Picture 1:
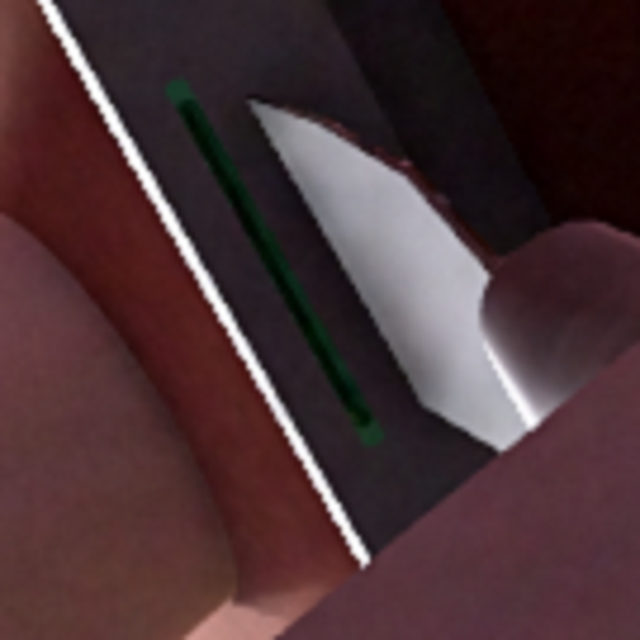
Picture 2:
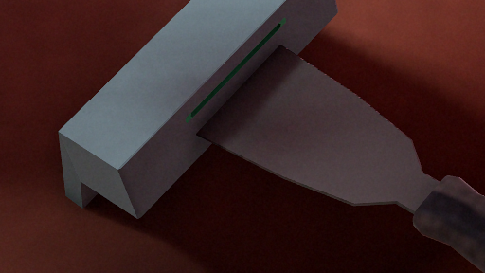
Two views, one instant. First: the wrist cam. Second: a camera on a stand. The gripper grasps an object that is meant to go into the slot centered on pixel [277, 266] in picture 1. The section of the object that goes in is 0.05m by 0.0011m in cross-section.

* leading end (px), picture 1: (340, 253)
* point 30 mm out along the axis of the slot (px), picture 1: (320, 296)
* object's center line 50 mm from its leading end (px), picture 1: (440, 300)
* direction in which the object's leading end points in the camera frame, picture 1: [-0.28, -0.02, 0.96]
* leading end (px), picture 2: (238, 89)
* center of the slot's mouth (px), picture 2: (236, 69)
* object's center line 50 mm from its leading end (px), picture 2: (341, 148)
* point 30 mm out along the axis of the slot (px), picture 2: (297, 104)
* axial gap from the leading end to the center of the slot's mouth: 1 mm
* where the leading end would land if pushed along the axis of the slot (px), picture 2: (236, 87)
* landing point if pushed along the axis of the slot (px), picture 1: (338, 252)
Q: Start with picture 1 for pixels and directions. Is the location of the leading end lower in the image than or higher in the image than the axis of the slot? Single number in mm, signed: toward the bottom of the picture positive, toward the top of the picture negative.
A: -2
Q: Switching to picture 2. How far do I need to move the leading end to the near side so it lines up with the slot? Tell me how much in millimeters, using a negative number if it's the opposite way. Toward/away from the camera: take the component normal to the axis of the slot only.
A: 6
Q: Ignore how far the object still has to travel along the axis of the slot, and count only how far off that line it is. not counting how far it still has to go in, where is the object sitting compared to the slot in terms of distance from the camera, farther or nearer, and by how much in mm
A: farther, 6 mm
